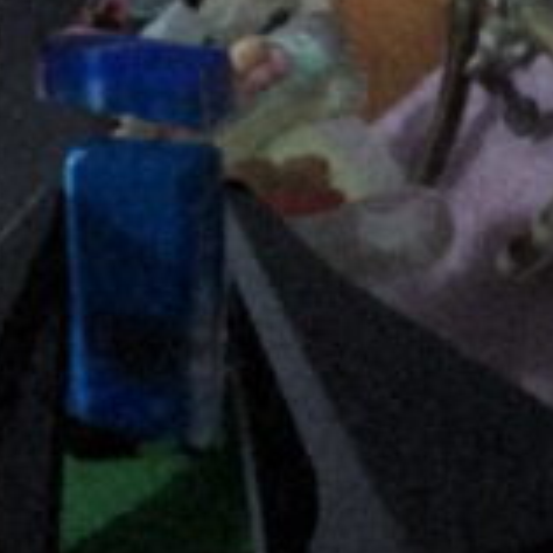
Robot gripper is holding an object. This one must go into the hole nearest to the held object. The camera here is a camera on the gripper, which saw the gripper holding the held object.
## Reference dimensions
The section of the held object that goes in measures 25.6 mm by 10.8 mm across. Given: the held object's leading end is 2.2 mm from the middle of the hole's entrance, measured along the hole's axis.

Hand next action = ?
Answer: Roll the object 26.7 deg counterclockwise, as seen from its rear end. Then push it straight in.
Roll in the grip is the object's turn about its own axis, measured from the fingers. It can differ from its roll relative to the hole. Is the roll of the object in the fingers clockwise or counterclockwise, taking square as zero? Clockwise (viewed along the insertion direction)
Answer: clockwise
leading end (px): (145, 423)
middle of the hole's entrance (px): (144, 431)
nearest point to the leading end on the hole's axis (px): (144, 422)
